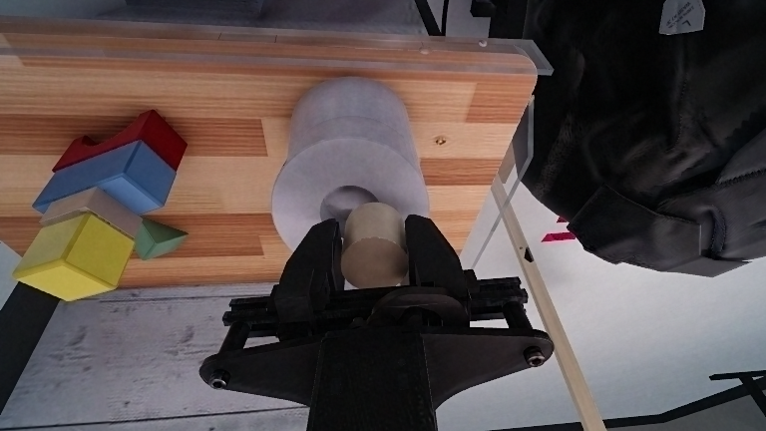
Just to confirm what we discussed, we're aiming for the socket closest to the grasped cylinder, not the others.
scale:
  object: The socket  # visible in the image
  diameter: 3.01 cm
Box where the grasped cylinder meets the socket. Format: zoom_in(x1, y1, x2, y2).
zoom_in(280, 140, 460, 320)
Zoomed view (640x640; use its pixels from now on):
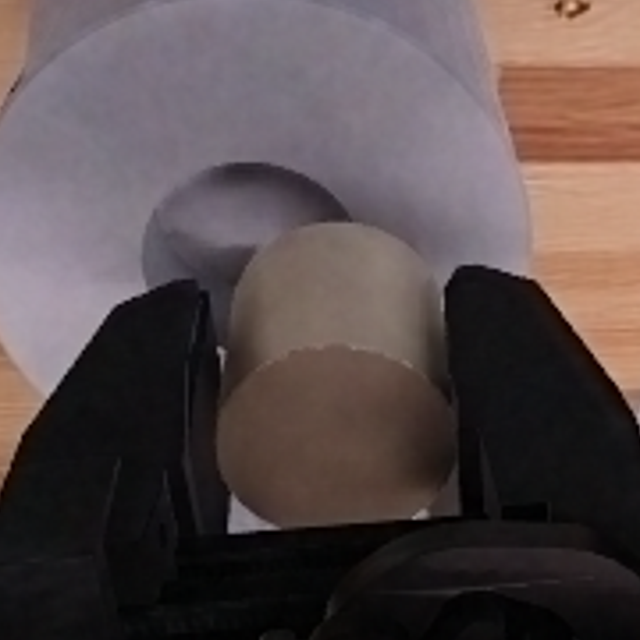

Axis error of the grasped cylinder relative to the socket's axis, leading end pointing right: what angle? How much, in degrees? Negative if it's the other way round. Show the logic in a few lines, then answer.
Leading end at (337, 312)
20 mm back along its center line: (336, 399)
If it were straight, that would be at (338, 401)
The difference has a component of 1.9 px left
At about 8.41 px/mm, that's 1.9 / 8.41 = 0.2 mm
Its rear end leans asin(0.2 / 20) = 1° that way, so its leading end points right
Final answer: 1

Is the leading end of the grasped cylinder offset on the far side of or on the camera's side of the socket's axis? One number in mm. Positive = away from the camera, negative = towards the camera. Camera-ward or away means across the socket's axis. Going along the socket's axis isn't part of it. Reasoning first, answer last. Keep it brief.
Leading end at (337, 312), socket at (251, 261)
Gap along the axis ≈ 8.2 mm
Pushed straight in, it lands at (337, 281)
Its miss has a component of 15.8 px away from the camera
Scale that way ≈ 6.28 px/mm
Offset = 15.8 / 6.28 = 2.5 mm
Final answer: 2.5

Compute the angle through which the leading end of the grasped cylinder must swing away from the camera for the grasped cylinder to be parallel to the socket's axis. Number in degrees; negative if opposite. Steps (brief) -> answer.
If it were straight, the grasped cylinder would be seen about 32° from end-on
It's seen about 31° from end-on
Its rear end leans 32 - 31 = 1° towards the camera, so its leading end points away from the camera
Final answer: -1

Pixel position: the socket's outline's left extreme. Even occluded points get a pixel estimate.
(140, 257)

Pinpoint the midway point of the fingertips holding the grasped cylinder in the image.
(335, 347)

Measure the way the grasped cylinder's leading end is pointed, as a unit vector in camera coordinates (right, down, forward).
[-0.02, -0.49, 0.87]
